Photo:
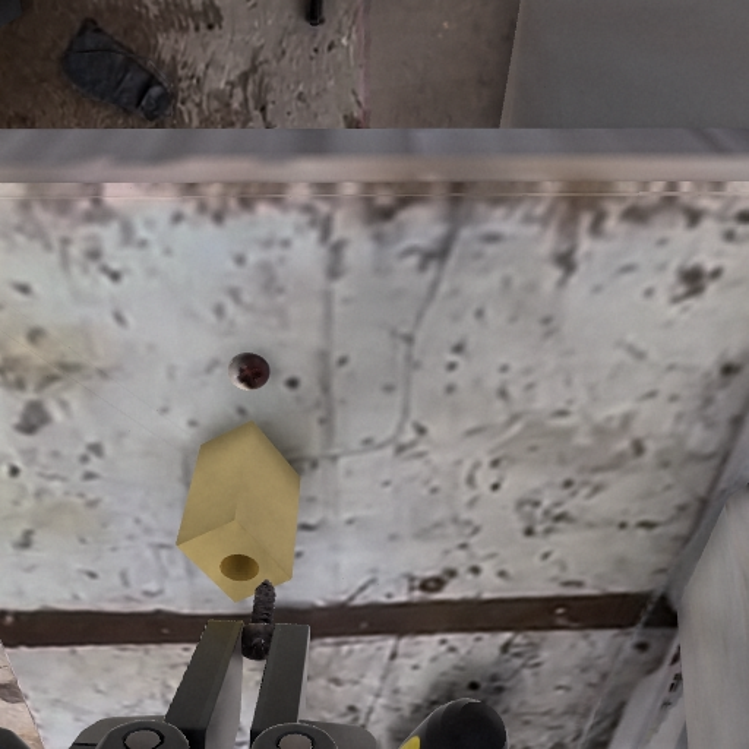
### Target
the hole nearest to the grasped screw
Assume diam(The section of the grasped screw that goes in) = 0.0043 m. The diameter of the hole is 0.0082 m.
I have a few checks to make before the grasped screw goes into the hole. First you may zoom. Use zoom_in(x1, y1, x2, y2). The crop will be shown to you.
zoom_in(170, 510, 360, 700)
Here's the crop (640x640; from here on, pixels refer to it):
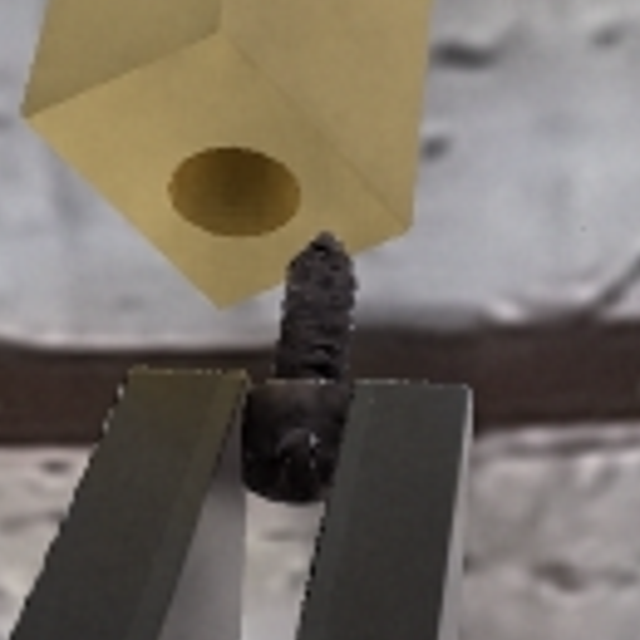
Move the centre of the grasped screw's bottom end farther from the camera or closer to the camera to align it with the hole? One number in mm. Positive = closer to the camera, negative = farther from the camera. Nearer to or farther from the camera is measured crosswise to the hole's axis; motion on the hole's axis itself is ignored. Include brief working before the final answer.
Leading end at (324, 237), hole at (234, 193)
Gap along the axis ≈ 4.6 mm
Pushed straight in, it lands at (331, 179)
Its miss has a component of 23.9 px closer to the camera
Scale that way ≈ 10.91 px/mm
Offset = 23.9 / 10.91 = 2.2 mm
=> -2.2
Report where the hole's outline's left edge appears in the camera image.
(167, 185)
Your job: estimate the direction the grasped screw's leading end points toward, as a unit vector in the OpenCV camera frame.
[-0.01, -0.56, 0.83]
